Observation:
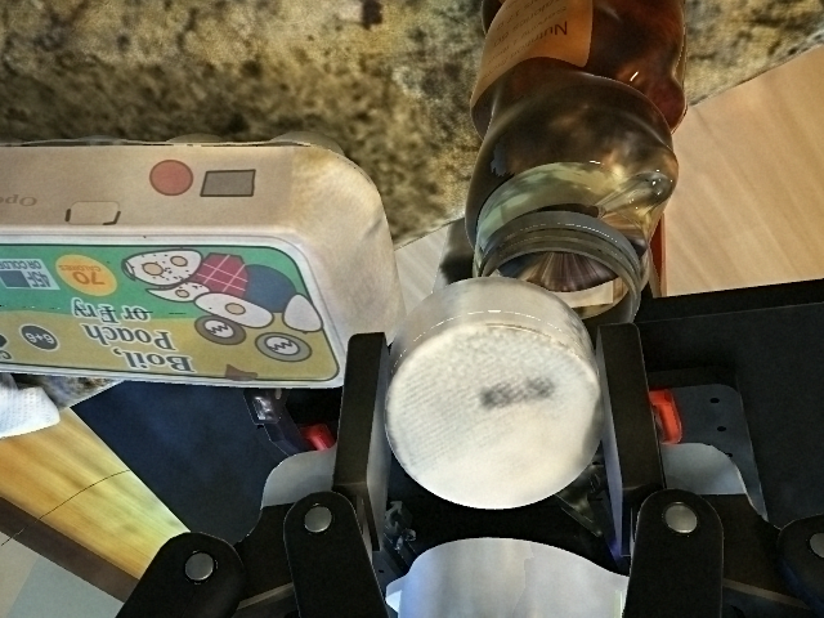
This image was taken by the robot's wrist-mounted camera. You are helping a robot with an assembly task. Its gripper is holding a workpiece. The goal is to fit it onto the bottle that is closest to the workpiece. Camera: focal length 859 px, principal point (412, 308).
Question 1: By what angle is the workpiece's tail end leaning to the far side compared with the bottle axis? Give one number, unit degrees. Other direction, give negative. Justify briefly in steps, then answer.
If it were straight, the workpiece would be seen about 51° from end-on
It's seen about 29° from end-on
Its tail end leans 51 - 29 = 22° to the near side, so its leading end points to the far side
Answer: -22
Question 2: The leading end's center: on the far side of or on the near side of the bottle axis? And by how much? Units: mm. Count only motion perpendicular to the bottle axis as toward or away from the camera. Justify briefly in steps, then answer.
Leading end at (491, 370), bottle at (555, 305)
Gap along the axis ≈ 19.2 mm
Pushed straight on, it lands at (502, 301)
Its miss has a component of 3.2 px to the far side
Scale that way ≈ 3.27 px/mm
Offset = 3.2 / 3.27 = 1.0 mm
Answer: far side, 1.0 mm
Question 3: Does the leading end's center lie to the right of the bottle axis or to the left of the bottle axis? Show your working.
Leading end at (491, 370), bottle at (555, 305)
Gap along the axis ≈ 19.2 mm
Pushed straight on, it lands at (502, 301)
Its miss has a component of 53.3 px left
Scale that way ≈ 4.75 px/mm
Offset = 53.3 / 4.75 = 11.2 mm
Answer: left
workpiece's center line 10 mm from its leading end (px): (492, 396)
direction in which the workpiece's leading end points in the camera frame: [0.06, -0.42, 0.91]
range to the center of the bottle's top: 18.4 cm
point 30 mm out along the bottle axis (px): (543, 419)
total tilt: 23°
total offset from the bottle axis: 11.3 mm
